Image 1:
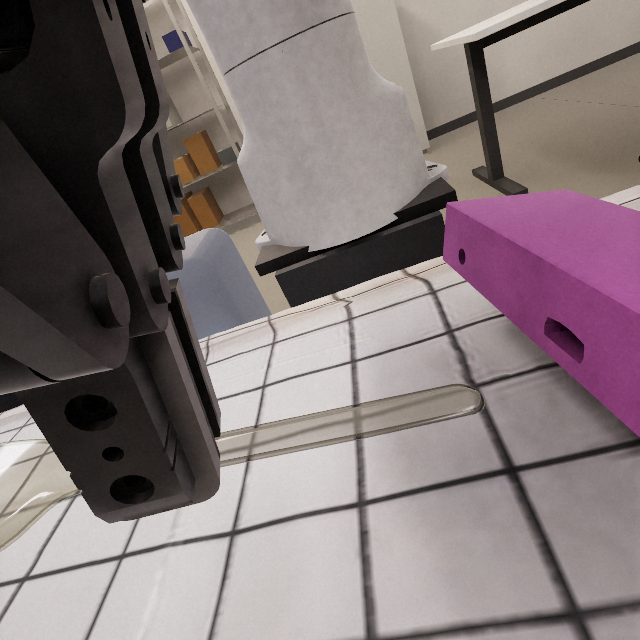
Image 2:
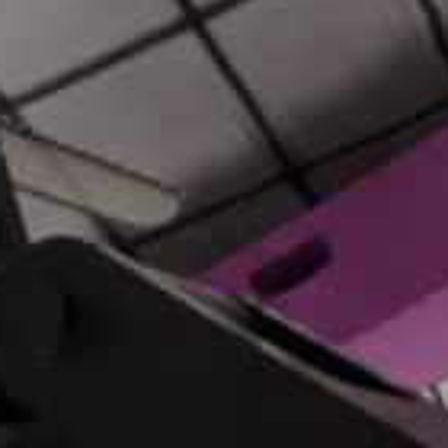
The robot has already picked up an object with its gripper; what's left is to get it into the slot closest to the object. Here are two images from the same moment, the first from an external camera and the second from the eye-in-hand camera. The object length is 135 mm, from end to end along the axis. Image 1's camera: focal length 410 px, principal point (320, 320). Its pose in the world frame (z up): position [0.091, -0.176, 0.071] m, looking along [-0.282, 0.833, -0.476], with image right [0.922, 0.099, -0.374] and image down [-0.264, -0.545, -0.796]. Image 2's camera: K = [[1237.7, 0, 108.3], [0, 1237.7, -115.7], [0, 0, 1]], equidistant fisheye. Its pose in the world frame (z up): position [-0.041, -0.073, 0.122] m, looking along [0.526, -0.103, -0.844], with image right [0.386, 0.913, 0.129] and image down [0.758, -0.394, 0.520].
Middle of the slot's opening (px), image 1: (563, 337)
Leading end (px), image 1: (481, 394)
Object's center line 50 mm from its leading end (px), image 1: (265, 442)
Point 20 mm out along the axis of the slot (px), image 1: (483, 348)
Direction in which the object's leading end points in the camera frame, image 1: [0.97, -0.18, 0.14]
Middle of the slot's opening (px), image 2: (291, 269)
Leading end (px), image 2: (170, 216)
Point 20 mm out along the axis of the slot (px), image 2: (236, 241)
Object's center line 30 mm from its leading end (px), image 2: (41, 167)
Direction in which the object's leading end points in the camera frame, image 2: [0.60, 0.41, 0.69]
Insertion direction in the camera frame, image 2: [0.52, 0.46, 0.72]
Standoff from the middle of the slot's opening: 0.0229 m
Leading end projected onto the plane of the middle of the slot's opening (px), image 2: (237, 250)
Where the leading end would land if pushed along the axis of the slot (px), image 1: (575, 380)
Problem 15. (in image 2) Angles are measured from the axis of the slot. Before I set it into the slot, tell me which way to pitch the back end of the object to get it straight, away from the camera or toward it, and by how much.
Toward the camera by 4°
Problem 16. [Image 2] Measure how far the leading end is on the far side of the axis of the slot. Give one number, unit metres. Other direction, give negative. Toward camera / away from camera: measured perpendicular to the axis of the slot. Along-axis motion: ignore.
0.0103
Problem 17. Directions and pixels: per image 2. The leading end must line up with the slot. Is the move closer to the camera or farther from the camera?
Closer
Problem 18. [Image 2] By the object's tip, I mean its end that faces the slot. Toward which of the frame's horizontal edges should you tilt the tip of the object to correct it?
Toward the bottom edge
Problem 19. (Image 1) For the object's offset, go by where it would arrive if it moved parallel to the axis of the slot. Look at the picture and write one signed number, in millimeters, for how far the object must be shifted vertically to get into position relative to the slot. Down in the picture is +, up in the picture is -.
-10.4 mm
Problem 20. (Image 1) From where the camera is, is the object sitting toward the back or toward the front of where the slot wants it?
front
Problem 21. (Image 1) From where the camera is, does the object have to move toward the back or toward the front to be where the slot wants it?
back
